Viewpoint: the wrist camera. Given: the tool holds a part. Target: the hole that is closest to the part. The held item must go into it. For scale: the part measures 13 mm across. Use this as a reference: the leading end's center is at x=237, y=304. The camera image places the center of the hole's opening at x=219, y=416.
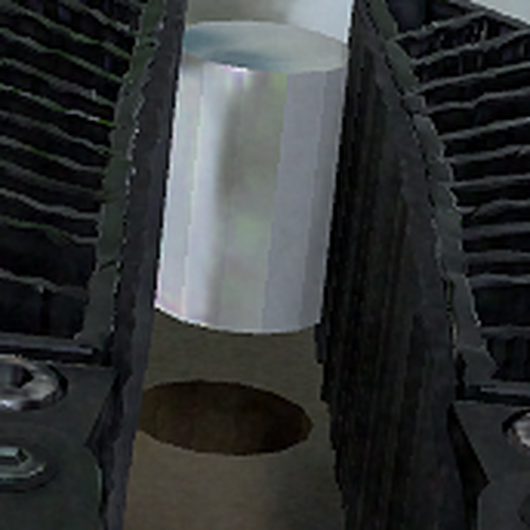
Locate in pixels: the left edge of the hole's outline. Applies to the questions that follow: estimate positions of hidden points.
x=124, y=407

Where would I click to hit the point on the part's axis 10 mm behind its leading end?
x=251, y=169

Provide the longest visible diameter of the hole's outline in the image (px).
189

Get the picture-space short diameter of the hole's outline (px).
72

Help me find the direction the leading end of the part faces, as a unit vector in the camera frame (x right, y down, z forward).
[-0.08, 0.96, 0.27]

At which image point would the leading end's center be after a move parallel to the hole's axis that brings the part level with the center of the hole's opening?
x=225, y=430

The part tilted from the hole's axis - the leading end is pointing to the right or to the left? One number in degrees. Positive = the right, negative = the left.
-1

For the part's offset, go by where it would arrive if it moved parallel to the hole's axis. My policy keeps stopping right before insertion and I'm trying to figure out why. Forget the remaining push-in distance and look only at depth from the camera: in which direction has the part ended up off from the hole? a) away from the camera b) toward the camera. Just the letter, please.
b

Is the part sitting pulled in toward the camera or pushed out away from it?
Pulled in toward the camera, 2.3 mm.
